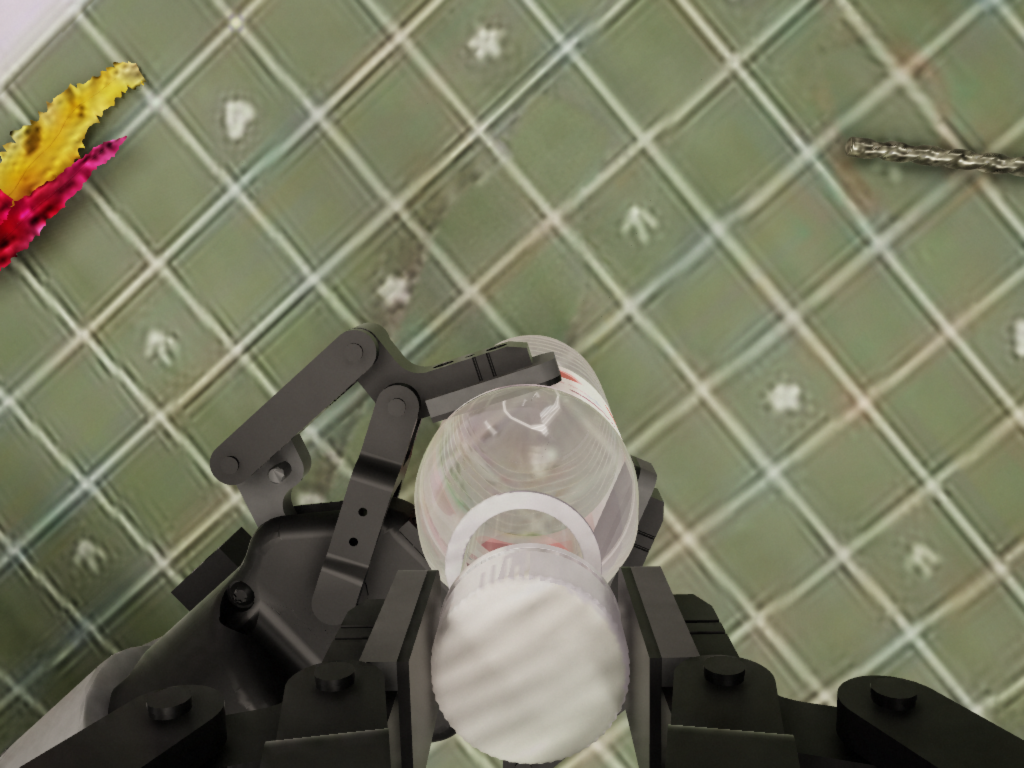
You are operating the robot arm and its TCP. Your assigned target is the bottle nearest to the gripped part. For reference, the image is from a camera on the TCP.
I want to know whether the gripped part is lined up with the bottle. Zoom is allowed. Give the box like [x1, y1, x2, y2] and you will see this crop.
[310, 408, 670, 768]
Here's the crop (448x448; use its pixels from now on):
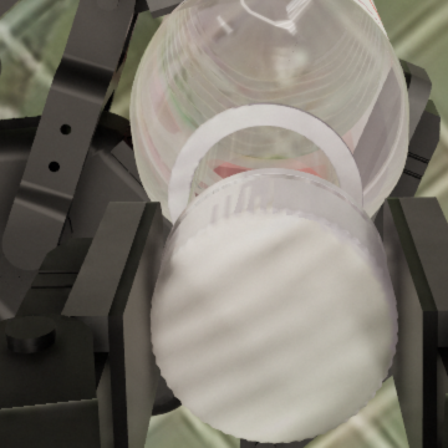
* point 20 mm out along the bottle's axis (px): (263, 244)
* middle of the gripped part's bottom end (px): (274, 277)
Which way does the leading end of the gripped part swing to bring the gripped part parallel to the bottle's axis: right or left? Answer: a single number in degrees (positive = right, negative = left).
0.2
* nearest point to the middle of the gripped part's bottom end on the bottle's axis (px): (261, 293)
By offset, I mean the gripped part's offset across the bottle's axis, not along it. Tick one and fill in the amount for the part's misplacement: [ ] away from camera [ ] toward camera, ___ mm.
Toward camera, 2.5 mm
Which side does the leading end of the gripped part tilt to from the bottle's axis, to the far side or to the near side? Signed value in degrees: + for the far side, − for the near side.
-0.2
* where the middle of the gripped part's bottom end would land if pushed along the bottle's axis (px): (275, 185)
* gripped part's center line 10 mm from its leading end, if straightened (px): (273, 309)
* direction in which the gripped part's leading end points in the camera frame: [0.02, -0.15, 0.99]
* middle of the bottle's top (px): (265, 199)
